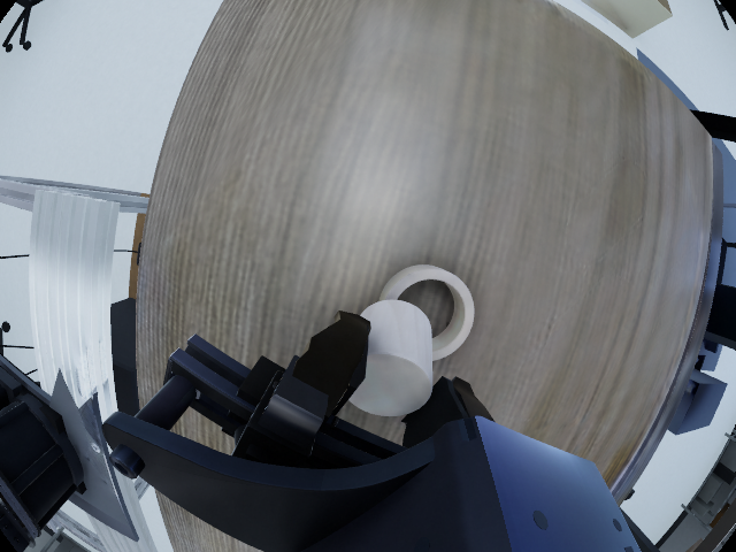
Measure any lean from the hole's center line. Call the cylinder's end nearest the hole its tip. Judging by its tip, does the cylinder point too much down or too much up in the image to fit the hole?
up
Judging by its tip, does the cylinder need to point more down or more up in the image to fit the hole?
down
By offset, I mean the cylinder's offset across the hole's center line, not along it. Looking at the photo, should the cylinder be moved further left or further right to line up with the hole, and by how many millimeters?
Further right, 16.3 mm
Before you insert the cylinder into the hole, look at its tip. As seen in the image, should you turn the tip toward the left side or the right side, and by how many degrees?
The left side, 12.0 degrees
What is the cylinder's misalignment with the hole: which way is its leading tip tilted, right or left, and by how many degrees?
Right, 12.0 degrees
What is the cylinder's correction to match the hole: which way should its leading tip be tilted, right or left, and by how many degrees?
Left, 12.0 degrees
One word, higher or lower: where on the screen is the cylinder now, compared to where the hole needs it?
lower
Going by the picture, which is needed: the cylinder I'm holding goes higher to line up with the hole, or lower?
higher
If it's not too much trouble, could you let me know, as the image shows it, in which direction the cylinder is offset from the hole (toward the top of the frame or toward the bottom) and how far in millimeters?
Toward the bottom of the frame, 2.8 mm
